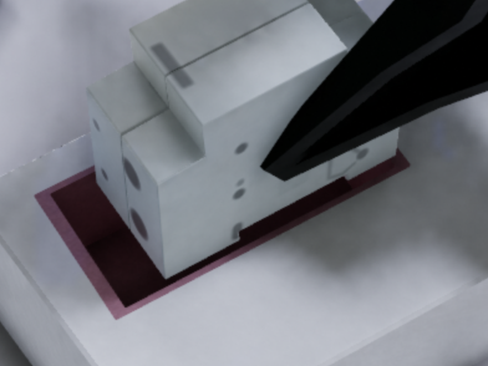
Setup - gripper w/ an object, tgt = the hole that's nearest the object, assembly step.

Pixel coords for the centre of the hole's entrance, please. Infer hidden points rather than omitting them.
(223, 180)

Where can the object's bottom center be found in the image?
(247, 170)

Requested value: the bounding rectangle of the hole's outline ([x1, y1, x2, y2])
[41, 62, 402, 308]

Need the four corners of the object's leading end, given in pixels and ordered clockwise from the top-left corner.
(88, 187), (324, 67), (403, 153), (164, 280)

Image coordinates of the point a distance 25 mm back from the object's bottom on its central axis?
(251, 102)

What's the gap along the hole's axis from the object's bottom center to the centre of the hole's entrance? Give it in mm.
1.1 mm

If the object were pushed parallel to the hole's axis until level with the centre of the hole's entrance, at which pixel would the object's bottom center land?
(247, 173)

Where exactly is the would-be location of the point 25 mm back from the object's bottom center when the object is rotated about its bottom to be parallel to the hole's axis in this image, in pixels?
(249, 103)

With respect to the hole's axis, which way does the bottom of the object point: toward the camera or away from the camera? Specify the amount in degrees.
1° toward

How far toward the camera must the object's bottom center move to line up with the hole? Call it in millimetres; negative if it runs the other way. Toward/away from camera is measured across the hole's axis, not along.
2.5

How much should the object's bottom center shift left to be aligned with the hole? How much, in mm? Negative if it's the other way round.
5.5

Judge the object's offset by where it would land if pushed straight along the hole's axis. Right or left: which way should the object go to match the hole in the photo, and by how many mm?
Left, 5.5 mm

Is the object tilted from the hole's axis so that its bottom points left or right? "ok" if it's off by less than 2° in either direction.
ok

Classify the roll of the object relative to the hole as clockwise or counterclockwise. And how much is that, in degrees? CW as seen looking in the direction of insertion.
1° counterclockwise

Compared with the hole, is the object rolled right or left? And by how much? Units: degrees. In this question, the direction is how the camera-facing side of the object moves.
1° right
